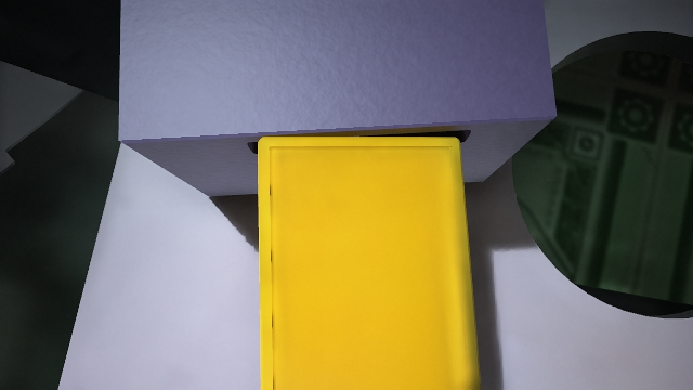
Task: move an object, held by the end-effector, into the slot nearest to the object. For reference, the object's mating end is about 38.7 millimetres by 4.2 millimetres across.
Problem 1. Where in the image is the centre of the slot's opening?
(358,142)
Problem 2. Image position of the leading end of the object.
(359,136)
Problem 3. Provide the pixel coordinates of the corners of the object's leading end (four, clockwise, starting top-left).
(256,135), (460,132), (454,138), (258,141)
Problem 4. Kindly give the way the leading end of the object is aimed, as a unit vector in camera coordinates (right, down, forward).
[-0.04, -0.98, 0.18]
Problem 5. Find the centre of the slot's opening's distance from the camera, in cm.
11.3 cm
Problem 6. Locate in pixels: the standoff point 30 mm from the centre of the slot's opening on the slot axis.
(367,294)
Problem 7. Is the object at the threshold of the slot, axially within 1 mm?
yes
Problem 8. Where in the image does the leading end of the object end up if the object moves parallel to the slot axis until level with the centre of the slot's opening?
(359,135)
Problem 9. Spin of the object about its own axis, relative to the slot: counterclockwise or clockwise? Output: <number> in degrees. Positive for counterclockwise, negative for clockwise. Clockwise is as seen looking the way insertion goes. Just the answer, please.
-6
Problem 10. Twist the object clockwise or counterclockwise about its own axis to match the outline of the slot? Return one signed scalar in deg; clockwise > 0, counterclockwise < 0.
-6
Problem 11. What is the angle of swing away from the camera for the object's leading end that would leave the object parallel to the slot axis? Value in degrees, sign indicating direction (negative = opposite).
-1
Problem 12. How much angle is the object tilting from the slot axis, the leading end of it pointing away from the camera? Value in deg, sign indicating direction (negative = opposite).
+1
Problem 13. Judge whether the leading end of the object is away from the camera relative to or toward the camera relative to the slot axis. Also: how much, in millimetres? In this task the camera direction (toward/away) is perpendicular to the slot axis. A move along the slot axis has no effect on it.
toward, 5 mm
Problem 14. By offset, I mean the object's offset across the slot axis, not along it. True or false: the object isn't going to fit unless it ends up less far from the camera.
False
